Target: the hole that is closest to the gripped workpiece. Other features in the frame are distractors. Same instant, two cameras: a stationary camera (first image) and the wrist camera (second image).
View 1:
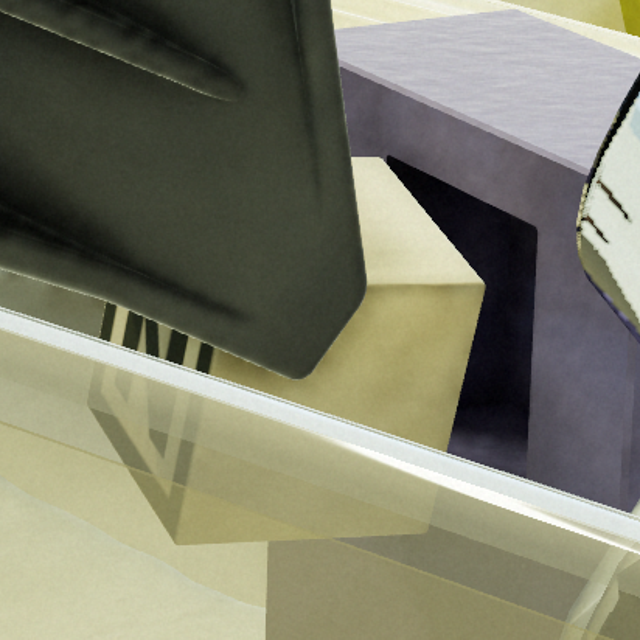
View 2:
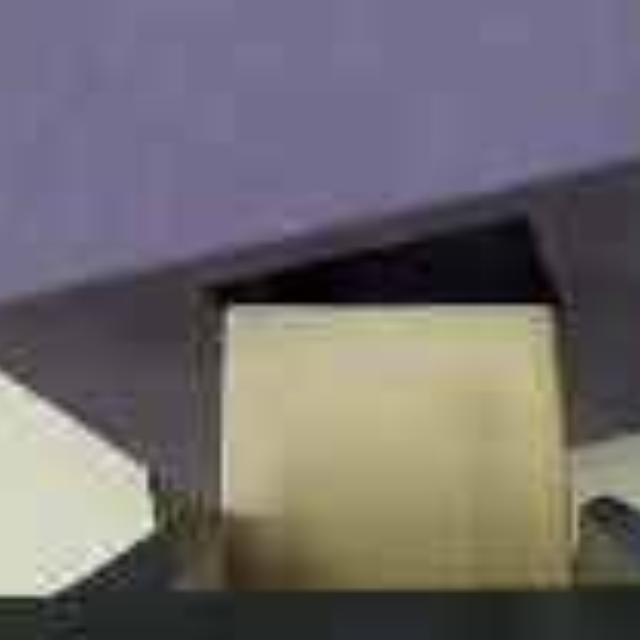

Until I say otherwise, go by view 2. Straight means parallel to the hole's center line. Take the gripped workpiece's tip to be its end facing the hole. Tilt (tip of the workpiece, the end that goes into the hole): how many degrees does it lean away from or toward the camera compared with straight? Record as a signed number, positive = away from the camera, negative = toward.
4°
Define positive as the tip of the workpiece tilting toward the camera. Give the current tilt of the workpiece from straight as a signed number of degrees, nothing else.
-4
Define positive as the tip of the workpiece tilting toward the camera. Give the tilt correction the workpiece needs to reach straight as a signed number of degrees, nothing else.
4
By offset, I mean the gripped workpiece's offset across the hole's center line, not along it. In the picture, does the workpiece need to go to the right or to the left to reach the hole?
It needs to go to the right.
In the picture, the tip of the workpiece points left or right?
right
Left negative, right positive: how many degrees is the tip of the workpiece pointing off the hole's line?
8°
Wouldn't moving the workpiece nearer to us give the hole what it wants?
Yes
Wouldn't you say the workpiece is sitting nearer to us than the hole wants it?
No
